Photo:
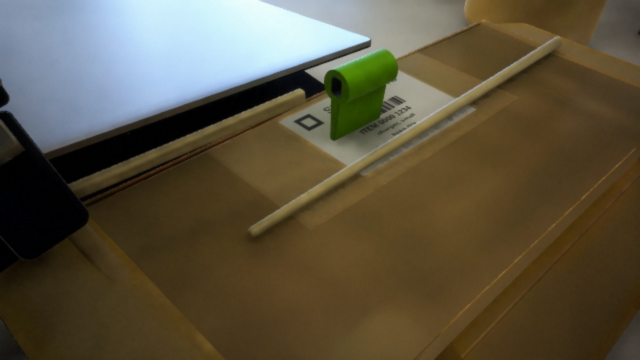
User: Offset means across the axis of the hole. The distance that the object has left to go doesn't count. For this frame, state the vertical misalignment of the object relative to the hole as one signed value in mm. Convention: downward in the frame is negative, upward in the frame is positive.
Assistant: +2 mm
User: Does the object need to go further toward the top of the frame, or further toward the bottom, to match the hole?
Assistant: Further toward the bottom
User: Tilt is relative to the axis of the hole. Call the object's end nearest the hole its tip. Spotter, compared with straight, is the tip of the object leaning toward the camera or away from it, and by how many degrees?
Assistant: Toward the camera, 10.1°
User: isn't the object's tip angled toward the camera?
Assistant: yes
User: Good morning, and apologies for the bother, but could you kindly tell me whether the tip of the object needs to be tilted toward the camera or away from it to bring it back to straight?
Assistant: Away
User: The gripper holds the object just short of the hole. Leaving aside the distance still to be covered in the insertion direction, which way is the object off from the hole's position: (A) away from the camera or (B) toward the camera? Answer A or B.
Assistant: B
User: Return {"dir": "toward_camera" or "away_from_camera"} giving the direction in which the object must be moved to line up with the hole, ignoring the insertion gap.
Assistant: {"dir": "away_from_camera"}
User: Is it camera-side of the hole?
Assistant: Yes.
